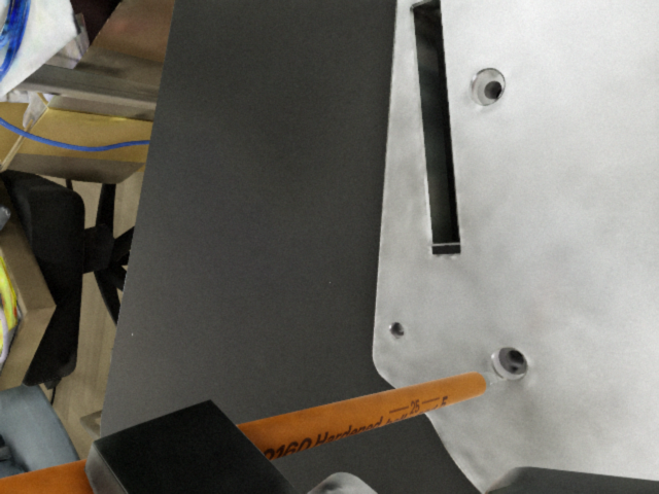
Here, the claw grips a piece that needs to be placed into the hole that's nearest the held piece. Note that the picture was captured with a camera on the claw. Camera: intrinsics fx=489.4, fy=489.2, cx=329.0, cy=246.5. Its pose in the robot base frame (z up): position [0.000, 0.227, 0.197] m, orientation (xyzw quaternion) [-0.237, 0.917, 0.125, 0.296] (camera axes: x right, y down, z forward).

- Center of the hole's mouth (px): [509, 363]
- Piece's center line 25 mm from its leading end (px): [452, 389]
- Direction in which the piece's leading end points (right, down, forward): [0.69, 0.07, 0.72]
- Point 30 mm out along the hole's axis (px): [479, 390]
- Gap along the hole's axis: 19.1 mm
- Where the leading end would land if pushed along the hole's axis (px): [509, 363]
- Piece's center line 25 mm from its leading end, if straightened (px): [462, 405]

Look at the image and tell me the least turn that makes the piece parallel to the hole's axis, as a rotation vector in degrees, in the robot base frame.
[-4, -11, 0]

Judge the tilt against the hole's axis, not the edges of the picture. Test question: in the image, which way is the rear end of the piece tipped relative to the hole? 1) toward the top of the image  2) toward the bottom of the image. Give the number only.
1

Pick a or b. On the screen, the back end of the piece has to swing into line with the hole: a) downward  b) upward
a

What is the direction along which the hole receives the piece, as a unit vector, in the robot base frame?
[0.00, 0.00, -1.00]

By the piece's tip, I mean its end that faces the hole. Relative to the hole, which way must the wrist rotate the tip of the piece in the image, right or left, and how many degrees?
Left, 8 degrees

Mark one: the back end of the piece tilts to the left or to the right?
left

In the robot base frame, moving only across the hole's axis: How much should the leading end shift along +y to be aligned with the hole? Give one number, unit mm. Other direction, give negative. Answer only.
0.2
